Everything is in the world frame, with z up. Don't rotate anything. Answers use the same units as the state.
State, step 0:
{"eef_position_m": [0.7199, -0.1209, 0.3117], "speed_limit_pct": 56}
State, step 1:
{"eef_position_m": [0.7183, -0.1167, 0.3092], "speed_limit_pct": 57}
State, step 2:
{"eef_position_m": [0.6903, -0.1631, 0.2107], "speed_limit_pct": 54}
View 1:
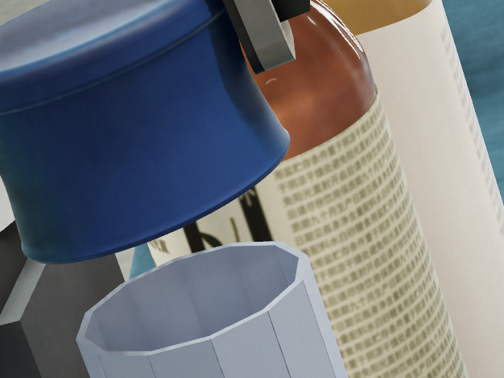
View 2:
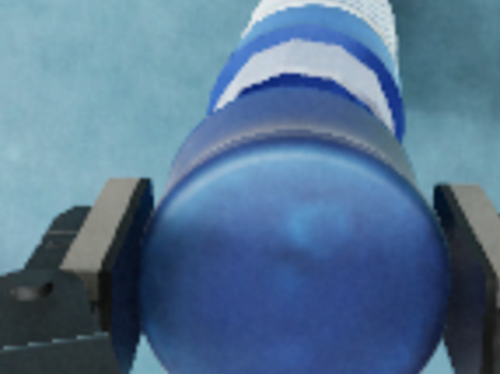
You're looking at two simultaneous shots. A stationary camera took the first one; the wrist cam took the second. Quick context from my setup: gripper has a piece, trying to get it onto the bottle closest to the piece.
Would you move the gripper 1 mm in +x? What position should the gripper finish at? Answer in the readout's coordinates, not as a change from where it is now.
[0.6913, -0.1631, 0.2107]

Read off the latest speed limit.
54%
